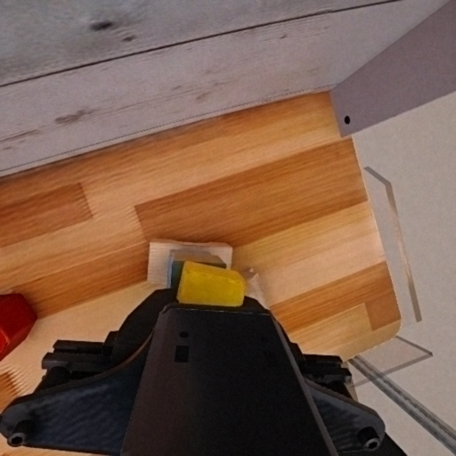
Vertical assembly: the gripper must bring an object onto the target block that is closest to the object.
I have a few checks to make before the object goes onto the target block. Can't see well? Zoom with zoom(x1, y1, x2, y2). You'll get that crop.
zoom(140, 230, 260, 350)
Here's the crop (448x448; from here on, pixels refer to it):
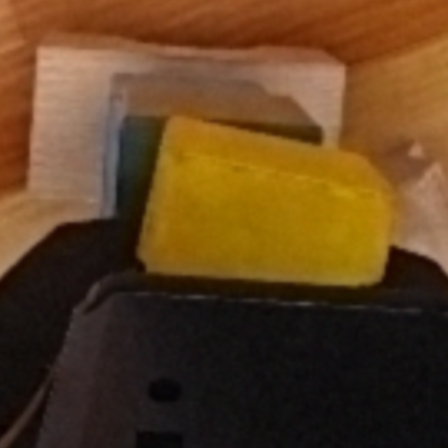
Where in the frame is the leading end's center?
[246, 235]
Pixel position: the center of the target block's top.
[216, 221]
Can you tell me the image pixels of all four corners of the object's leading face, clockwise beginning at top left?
[170, 112], [366, 154], [319, 354], [123, 317]
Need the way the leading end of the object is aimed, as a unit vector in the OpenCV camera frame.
[-0.11, -0.03, 0.99]
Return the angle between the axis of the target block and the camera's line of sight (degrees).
16 degrees
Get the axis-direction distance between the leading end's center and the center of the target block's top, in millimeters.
4.5 mm
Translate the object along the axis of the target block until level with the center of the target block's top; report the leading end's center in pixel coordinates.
[242, 226]
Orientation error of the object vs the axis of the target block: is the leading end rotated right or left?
Right
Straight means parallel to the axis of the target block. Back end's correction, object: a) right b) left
a
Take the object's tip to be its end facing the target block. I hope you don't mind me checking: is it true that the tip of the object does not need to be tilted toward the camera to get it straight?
No
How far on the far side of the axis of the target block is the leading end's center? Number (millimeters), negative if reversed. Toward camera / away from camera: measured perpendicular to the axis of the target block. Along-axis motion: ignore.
+2.0
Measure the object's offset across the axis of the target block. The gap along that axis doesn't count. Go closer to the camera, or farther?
Closer.
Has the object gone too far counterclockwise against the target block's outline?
No
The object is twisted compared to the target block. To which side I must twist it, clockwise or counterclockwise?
Counterclockwise
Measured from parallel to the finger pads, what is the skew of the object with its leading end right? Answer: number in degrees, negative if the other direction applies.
0
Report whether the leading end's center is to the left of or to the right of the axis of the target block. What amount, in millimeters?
Right, 3.3 mm
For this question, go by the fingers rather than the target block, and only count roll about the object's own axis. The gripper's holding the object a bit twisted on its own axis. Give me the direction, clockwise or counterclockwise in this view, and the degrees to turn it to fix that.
Counterclockwise, 7°
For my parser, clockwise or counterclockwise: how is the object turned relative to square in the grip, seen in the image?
clockwise
